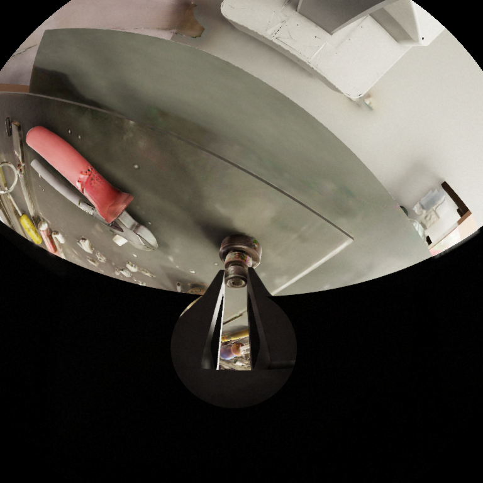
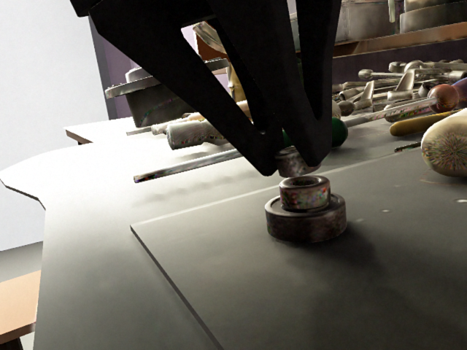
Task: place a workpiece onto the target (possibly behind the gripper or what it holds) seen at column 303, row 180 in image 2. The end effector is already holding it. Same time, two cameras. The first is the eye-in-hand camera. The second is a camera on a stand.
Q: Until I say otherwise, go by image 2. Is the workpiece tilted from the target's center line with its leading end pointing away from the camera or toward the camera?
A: Toward
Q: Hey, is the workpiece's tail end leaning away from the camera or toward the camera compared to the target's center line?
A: Away
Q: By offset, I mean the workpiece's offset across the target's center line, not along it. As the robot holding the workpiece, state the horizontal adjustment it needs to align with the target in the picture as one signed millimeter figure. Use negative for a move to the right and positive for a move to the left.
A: -0.9 mm
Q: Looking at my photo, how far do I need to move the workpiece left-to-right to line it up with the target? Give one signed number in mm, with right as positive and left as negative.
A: +0.9 mm
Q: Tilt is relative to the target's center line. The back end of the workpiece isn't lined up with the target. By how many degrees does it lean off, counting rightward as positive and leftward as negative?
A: -9°
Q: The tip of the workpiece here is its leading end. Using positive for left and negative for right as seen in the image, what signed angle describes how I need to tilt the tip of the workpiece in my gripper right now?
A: 9°
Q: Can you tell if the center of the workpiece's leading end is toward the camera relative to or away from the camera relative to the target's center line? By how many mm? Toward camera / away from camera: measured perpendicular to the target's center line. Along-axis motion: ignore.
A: Toward, 1.7 mm
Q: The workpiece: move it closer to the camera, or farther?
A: Farther
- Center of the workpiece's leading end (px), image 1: [236, 272]
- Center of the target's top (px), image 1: [237, 268]
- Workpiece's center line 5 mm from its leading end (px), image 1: [235, 278]
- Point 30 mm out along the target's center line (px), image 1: [228, 308]
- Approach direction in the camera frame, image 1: [0.16, -0.73, 0.66]
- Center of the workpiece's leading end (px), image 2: [300, 171]
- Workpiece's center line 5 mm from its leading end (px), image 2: [297, 158]
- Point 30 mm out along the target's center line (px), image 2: [297, 100]
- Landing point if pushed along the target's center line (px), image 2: [301, 182]
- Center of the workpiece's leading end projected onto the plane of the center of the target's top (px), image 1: [237, 267]
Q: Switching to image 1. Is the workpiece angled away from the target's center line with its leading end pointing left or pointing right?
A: Left
